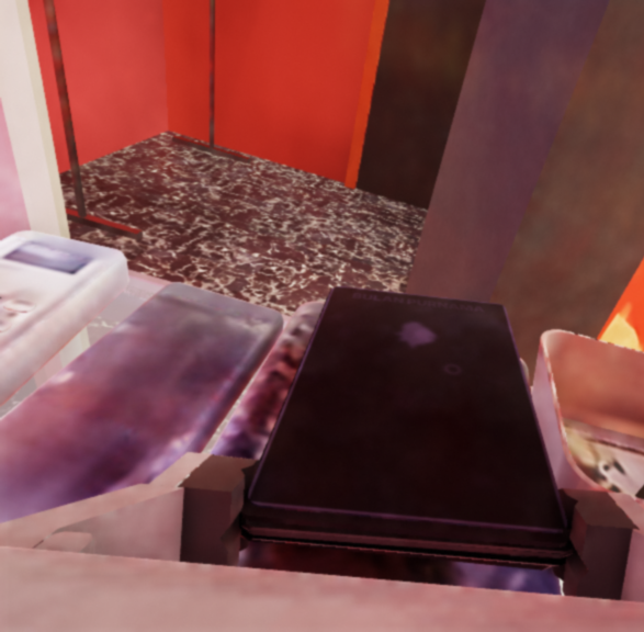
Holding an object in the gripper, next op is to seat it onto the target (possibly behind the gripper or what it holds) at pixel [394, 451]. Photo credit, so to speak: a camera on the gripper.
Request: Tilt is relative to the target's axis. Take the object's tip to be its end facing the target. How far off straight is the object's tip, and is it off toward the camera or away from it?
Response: 3°, toward the camera
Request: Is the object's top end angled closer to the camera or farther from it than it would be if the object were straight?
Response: It's angled farther from the camera.
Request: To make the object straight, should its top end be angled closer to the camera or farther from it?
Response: It should be angled closer to the camera.
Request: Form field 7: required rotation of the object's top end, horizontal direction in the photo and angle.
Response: Right, 9°
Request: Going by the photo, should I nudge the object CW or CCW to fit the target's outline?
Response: Nudge it 4° CW.
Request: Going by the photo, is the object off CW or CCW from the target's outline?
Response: It's off 4° CCW.
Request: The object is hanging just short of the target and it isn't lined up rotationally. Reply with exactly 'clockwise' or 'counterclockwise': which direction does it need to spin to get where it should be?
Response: clockwise
